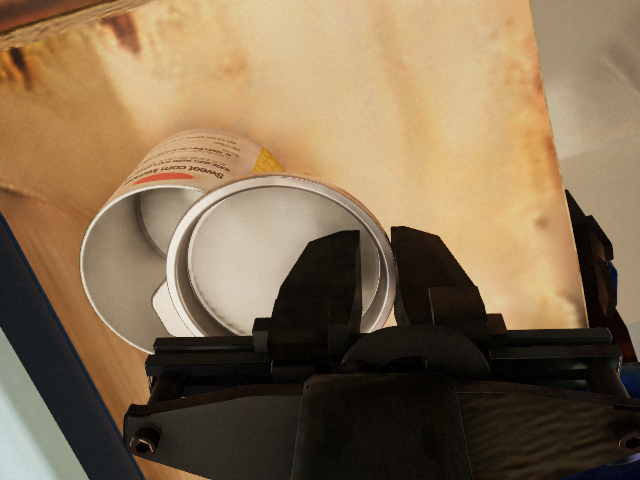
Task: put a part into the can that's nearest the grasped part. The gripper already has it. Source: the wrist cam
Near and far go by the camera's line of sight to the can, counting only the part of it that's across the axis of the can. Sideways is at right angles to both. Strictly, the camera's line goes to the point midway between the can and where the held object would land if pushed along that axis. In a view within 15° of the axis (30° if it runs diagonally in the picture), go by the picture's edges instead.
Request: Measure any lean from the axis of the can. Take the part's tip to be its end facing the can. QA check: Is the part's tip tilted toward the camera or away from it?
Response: The tip is tilted 2° toward the camera.
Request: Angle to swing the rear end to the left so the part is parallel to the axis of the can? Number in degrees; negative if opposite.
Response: 1
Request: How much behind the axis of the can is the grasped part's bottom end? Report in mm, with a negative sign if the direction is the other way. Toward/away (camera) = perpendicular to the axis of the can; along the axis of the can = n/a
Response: -18.9
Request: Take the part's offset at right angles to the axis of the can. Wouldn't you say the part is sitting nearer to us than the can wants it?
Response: Yes
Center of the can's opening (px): (180, 279)
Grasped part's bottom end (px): (283, 265)
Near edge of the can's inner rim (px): (207, 194)
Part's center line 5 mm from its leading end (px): (282, 275)
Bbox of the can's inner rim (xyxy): [83, 187, 277, 360]
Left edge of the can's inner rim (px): (84, 245)
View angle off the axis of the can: 32°
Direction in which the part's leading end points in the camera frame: [0.05, -0.47, 0.88]
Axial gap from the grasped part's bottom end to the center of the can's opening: 5.9 mm
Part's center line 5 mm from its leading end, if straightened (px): (281, 274)
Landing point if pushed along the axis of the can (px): (286, 256)
